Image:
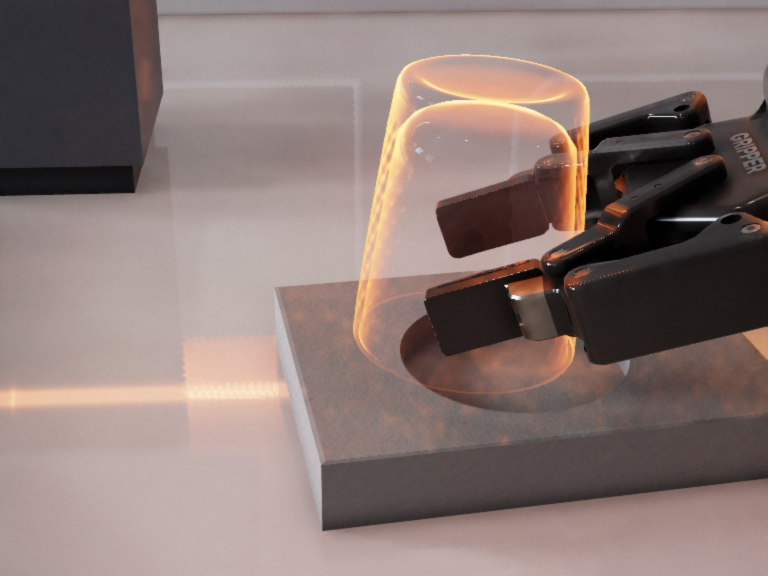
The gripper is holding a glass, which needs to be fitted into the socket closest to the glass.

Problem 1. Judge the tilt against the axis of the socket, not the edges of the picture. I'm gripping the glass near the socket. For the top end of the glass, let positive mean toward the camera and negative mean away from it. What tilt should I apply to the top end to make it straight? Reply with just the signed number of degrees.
2

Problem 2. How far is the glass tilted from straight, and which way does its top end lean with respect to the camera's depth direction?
2 degrees, top end away from the camera

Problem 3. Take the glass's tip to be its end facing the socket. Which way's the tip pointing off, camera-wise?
Toward the camera.

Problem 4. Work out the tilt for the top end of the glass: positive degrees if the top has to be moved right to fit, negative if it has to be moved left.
-4°

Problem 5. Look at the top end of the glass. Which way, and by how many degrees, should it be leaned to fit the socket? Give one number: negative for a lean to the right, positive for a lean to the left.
+4°

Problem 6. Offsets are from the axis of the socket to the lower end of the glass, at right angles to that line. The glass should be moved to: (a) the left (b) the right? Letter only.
b

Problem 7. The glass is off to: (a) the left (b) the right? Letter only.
a
